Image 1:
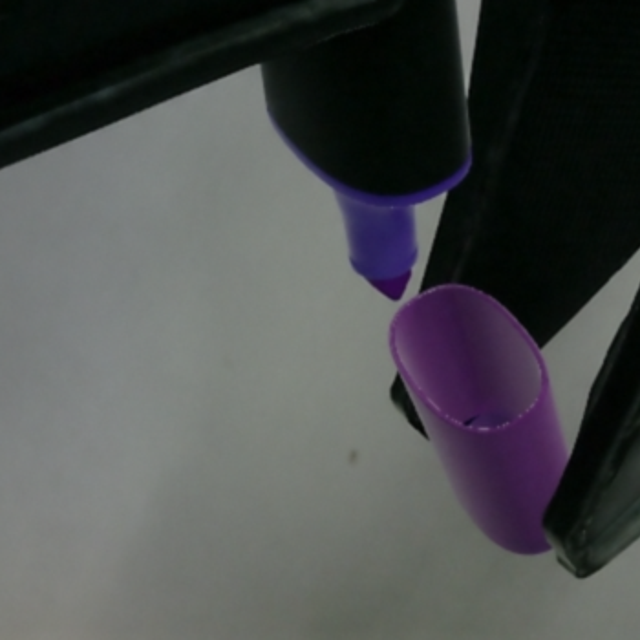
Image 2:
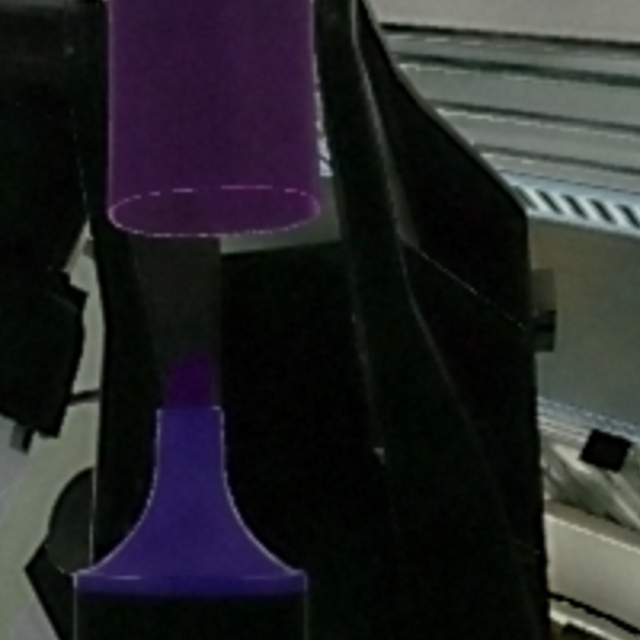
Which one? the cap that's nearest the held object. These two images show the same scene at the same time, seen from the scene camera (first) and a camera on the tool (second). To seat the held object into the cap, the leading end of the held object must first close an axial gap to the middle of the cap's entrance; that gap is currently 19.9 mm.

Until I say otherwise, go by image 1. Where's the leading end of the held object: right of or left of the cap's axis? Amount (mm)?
Left, 6.3 mm

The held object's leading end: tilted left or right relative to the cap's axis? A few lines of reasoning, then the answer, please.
Leading end at (388, 297)
30 mm back along its center line: (362, 97)
If it were straight, that would be at (315, 114)
The difference has a component of 50.2 px right
At about 9.6 px/mm, that's 50.2 / 9.6 = 5.2 mm
Its tail end leans asin(5.2 / 30) = 10° that way, so its leading end points left
So: Left

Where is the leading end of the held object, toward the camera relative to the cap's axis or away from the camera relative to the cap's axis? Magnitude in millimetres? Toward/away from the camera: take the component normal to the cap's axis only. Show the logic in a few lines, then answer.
Image 1: leading end at (388, 297), cap at (466, 355)
Image 2: leading end at (190, 352), cap at (214, 212)
Let g be the gap along the axis, d the offset away from image 1's camera, and s the offset to the right in image 1
s ≈ -6.3 mm
In image 1 it looks 9.6 mm out along the axis: 0.65 g + 0.76 d + 0.02 s = 9.6
In image 2 it looks 15.9 mm out along the axis: 0.93 g + 0.06 d + 0.36 s = 15.9
Solving: g = 19.8 mm, d = -4.1 mm
So: Toward, 4.1 mm

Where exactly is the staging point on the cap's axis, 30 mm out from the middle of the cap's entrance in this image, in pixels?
(408, 196)

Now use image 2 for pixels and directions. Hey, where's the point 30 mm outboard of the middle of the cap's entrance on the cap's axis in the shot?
(219, 447)

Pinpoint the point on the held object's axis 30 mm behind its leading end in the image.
(191, 606)

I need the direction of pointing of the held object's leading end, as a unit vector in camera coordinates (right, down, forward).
[0.00, -1.00, -0.01]

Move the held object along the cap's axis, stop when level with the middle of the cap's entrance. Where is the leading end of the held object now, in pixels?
(188, 191)

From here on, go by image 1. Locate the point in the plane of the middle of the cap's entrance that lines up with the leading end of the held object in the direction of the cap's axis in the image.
(429, 397)
